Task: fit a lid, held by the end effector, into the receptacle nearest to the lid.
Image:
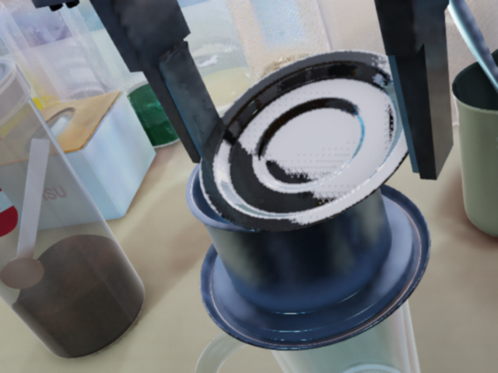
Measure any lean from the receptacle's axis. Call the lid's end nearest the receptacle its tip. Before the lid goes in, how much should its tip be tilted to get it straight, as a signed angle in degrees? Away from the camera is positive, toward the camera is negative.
-10.0°
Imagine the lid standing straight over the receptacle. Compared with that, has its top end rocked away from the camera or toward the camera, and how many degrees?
Toward the camera, 10.0 degrees.
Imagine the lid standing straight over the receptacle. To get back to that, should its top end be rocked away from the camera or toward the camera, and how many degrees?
Away from the camera, 10.0 degrees.
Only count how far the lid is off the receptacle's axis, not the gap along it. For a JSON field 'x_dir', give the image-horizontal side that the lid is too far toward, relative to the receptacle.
right
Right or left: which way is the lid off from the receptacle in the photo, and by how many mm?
Right, 12.8 mm
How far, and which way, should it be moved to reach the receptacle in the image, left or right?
12.8 mm left
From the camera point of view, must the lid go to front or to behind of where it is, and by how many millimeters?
To behind, 16.6 mm
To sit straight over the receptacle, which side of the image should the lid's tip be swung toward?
Left
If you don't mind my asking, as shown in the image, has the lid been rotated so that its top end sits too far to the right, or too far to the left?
Its top end sits 9.4° too far to the left.
